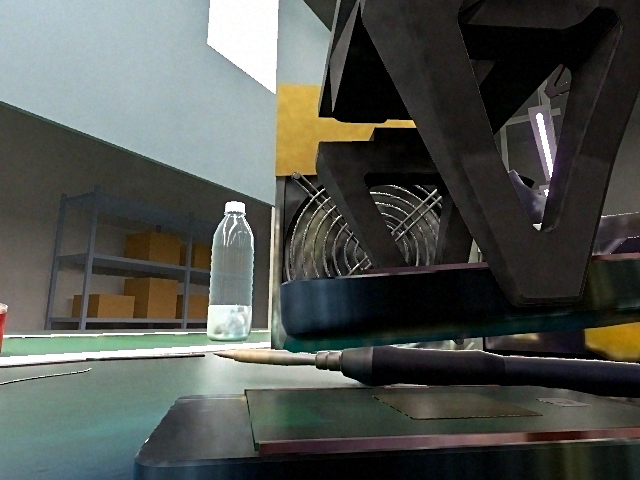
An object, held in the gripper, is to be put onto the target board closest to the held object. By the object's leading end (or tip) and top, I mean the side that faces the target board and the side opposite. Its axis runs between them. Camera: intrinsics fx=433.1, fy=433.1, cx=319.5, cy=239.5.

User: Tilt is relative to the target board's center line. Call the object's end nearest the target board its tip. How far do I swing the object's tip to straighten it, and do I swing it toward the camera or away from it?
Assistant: 4°, away from the camera
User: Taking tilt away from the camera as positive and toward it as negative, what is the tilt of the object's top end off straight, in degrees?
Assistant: +4°
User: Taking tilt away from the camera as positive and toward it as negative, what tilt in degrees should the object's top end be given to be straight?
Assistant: -4°
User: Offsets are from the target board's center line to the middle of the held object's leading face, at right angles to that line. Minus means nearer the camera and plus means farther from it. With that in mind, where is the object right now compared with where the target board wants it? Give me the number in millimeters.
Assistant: +23 mm
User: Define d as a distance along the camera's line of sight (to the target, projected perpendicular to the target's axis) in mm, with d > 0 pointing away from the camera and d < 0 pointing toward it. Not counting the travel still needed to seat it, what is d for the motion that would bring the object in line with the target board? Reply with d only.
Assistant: -23
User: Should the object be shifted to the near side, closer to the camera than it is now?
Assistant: Yes
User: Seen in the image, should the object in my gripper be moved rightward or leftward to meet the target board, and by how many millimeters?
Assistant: Leftward, 12 mm
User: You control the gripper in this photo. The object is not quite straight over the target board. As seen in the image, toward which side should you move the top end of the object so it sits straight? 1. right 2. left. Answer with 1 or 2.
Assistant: 1
